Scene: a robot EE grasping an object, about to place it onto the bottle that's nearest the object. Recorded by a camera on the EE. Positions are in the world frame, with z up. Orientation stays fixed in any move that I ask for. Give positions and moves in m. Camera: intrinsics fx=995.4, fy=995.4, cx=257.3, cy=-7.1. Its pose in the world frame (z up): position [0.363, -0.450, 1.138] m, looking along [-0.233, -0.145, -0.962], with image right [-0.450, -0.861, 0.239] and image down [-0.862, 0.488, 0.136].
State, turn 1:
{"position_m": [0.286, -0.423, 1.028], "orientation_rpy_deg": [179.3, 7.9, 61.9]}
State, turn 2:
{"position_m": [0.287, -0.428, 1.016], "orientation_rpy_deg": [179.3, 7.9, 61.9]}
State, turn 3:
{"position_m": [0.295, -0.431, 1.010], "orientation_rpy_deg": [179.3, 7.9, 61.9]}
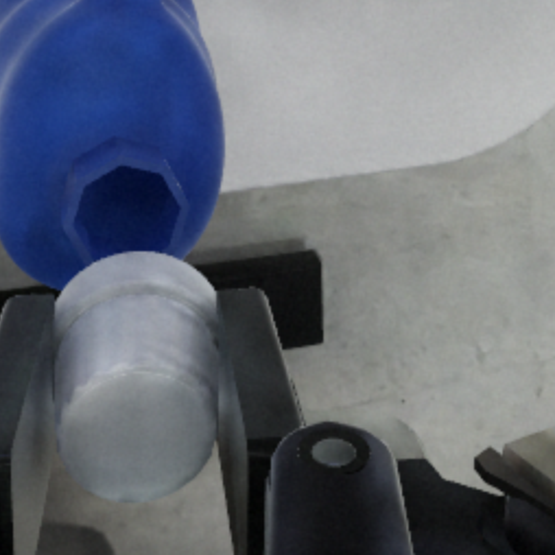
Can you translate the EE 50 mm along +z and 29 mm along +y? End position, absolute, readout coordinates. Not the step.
[0.295, -0.402, 1.060]
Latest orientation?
[179.3, 7.9, 61.9]
